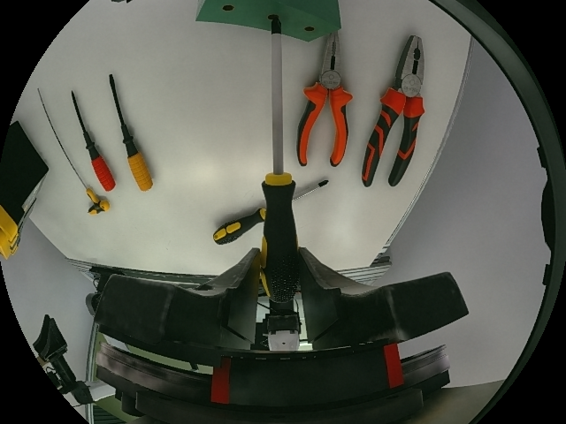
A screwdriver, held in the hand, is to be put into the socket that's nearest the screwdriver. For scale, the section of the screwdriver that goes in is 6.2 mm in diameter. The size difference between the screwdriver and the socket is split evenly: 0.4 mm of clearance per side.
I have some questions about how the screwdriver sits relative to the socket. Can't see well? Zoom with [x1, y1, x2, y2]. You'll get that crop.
[220, 0, 320, 100]
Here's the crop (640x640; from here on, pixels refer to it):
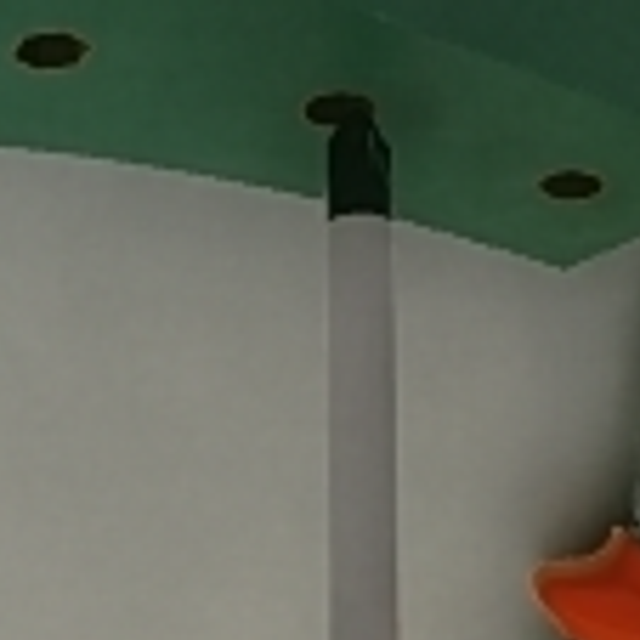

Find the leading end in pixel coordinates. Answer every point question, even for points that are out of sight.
(358, 112)

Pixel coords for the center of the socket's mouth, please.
(339, 110)

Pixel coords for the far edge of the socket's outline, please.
(339, 126)

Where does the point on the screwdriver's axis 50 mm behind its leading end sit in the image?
(363, 560)

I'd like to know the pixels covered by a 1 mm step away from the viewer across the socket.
4.8

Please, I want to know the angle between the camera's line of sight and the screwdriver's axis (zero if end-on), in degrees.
57 deg

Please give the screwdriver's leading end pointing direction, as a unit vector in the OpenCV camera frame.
[-0.01, -0.92, -0.39]

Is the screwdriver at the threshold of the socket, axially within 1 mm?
no

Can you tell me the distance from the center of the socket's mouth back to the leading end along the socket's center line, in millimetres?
3.0 mm

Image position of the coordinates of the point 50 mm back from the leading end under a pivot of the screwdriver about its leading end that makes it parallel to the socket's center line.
(366, 558)

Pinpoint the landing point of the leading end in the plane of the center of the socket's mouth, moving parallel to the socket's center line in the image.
(358, 90)

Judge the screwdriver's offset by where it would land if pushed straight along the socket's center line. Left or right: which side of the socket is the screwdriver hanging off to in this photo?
right

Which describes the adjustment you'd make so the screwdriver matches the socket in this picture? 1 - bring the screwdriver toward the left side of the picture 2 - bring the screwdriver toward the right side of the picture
1

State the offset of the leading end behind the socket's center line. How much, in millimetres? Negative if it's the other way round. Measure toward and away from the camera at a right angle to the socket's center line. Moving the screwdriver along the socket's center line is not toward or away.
-4.0

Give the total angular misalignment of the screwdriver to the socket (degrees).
1 deg
